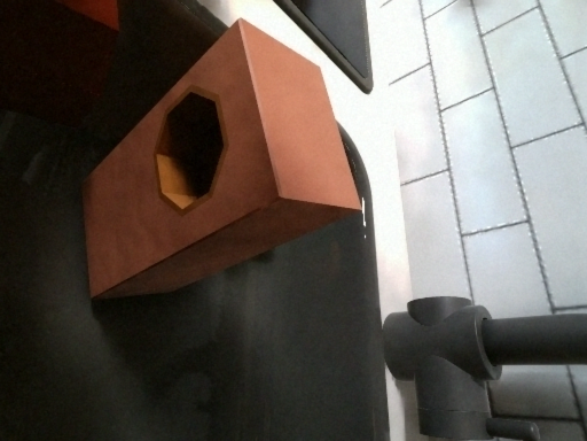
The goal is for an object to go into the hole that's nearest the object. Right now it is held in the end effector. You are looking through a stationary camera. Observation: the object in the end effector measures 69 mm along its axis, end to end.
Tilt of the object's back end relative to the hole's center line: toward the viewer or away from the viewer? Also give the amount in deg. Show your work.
If it were straight, the object would be seen about 72° from end-on
It's seen about 73° from end-on
Its back end leans 73 - 72 = 1° away from the viewer, so its leading end points toward the viewer
Final answer: 1° away
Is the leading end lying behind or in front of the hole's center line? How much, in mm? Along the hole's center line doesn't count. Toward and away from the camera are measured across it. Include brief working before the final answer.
Leading end at (88, 54), hole at (186, 150)
Gap along the axis ≈ 30.3 mm
Pushed straight in, it lands at (206, 98)
Its miss has a component of 7.4 px toward the viewer
Scale that way ≈ 2.01 px/mm
Offset = 7.4 / 2.01 = 3.7 mm
Final answer: 3.7 mm in front
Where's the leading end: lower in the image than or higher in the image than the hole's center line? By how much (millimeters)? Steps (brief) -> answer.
Leading end at (88, 54), hole at (186, 150)
Gap along the axis ≈ 30.3 mm
Pushed straight in, it lands at (206, 98)
Its miss has a component of 55.5 px toward the top of the picture
Scale that way ≈ 3.62 px/mm
Offset = 55.5 / 3.62 = 15.3 mm
Final answer: 15.3 mm higher
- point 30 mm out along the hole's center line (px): (71, 123)
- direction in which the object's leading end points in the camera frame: [0.65, 0.07, 0.76]
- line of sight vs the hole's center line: 58°
